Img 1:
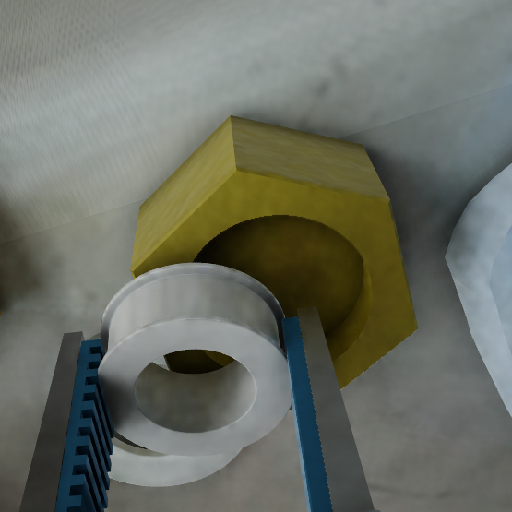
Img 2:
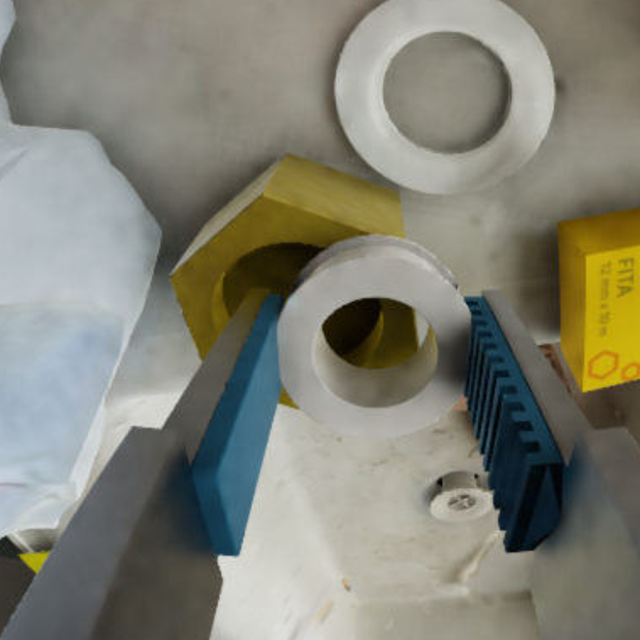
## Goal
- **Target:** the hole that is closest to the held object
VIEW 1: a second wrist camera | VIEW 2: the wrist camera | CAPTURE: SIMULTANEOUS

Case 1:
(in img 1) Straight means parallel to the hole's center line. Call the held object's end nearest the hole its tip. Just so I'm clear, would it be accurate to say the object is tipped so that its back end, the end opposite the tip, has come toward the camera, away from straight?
No
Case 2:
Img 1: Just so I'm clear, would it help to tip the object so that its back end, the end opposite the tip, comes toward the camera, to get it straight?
Yes
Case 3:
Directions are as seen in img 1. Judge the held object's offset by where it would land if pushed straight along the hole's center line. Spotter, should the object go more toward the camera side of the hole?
Yes
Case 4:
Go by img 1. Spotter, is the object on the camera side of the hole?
No
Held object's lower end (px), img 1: [193, 334]
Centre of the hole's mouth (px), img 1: [276, 301]
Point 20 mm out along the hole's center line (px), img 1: [285, 359]
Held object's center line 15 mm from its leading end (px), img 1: [194, 391]
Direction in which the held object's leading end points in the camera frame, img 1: [0.00, -0.61, 0.79]
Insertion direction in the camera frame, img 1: [0.03, -0.45, 0.89]
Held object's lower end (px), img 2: [375, 321]
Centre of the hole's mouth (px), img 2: [295, 321]
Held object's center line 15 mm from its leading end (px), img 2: [375, 354]
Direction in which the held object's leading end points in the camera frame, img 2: [0.00, -0.33, 0.95]
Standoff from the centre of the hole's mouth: 4.0 mm
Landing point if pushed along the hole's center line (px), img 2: [374, 310]
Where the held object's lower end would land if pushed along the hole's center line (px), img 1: [193, 323]
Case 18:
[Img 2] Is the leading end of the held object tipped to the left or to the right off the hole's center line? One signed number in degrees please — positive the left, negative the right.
-1
